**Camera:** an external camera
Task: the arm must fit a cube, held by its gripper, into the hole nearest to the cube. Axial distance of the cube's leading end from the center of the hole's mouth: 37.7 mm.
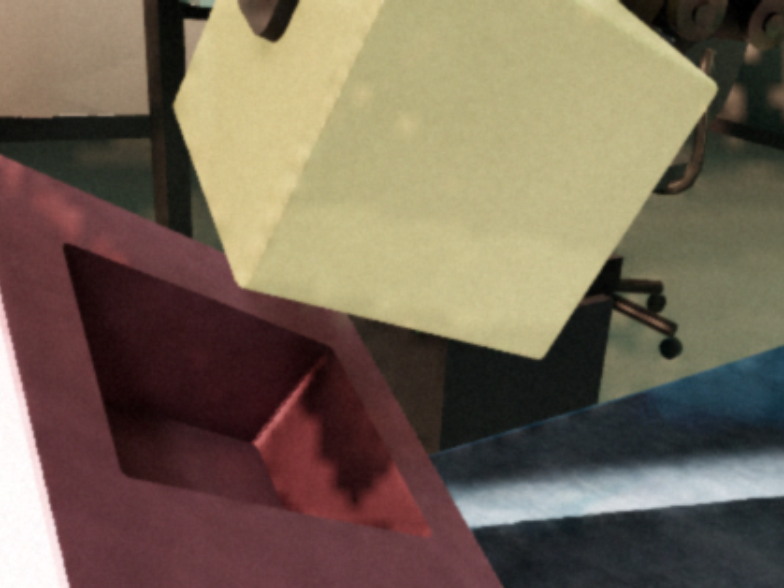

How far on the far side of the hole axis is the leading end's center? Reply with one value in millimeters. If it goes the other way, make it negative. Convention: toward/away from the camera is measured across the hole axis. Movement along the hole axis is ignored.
+18
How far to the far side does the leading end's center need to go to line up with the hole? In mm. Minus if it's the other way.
-18
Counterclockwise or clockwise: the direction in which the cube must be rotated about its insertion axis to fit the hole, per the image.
counterclockwise
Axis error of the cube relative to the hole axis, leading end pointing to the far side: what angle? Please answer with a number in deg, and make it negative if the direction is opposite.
+6
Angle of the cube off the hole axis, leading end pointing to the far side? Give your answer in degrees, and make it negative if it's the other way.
+6
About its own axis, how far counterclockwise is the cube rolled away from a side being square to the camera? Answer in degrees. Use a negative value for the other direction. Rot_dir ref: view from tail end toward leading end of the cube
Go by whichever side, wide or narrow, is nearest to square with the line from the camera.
+30
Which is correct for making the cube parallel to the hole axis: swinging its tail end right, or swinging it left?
right
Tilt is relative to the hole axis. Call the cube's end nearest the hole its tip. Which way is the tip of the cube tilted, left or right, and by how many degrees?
Right, 8 degrees
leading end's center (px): (356, 238)
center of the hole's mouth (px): (250, 395)
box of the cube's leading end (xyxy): [160, 102, 548, 371]
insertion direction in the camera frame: [-0.64, 0.71, 0.29]
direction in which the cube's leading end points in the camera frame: [-0.53, 0.74, 0.41]
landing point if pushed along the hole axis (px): (263, 362)
